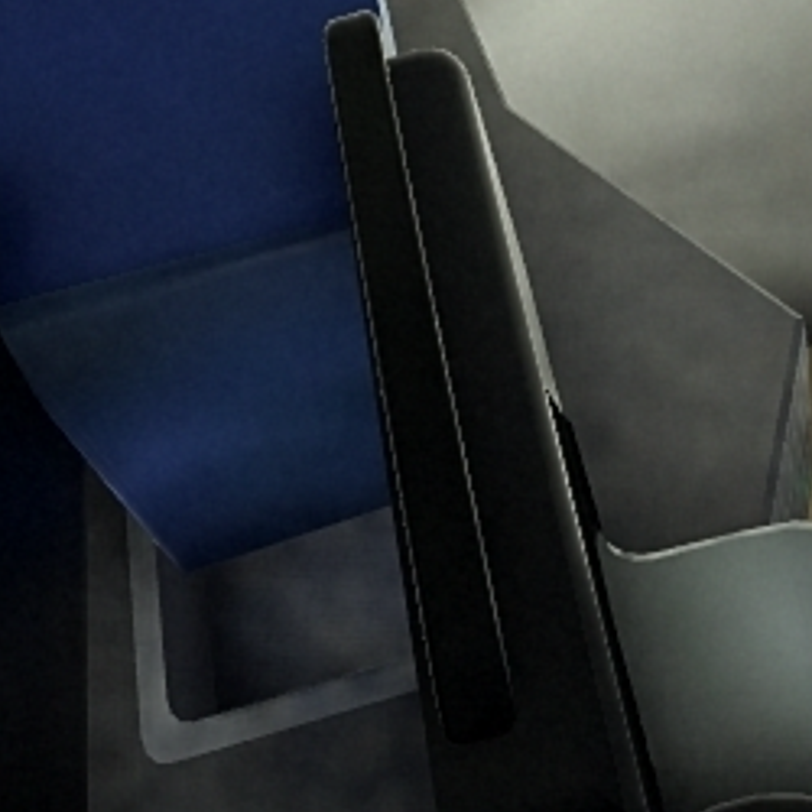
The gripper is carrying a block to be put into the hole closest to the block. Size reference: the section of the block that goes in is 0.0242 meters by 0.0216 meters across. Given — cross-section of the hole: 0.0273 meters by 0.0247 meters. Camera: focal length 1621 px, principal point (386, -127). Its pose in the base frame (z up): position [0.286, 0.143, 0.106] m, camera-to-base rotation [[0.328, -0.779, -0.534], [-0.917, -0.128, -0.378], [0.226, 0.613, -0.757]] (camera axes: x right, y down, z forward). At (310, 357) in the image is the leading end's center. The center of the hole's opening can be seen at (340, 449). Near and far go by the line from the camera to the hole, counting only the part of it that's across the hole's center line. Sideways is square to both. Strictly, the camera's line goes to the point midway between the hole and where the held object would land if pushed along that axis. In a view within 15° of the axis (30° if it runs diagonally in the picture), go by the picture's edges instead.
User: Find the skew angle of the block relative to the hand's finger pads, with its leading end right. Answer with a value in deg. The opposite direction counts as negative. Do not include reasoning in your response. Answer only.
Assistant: 3
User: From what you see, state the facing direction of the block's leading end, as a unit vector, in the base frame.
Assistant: [-0.84, -0.54, 0.00]
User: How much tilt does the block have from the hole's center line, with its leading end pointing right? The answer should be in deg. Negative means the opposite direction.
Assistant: 1
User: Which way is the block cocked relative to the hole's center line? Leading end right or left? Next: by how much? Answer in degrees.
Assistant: 1° right
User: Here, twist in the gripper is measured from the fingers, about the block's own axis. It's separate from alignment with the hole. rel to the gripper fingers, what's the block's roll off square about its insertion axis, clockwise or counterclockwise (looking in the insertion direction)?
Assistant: counterclockwise
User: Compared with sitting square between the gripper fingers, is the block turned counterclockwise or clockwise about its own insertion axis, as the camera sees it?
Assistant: Counterclockwise
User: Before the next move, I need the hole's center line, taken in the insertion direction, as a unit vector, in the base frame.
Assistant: [-0.85, -0.53, 0.00]
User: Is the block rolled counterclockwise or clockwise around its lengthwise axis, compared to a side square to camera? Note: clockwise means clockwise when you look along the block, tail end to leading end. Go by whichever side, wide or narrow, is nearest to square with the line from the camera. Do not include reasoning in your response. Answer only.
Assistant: clockwise
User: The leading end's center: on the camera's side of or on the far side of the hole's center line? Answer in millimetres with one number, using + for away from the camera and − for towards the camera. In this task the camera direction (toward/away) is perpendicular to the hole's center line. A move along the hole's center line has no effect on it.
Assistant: 5.1
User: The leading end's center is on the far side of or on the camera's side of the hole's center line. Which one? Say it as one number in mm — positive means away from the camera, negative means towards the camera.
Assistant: 5.1
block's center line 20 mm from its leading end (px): (220, 166)
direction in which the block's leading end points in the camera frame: [0.22, 0.73, 0.65]
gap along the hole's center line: 2.9 mm
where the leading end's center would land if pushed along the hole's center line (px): (320, 381)
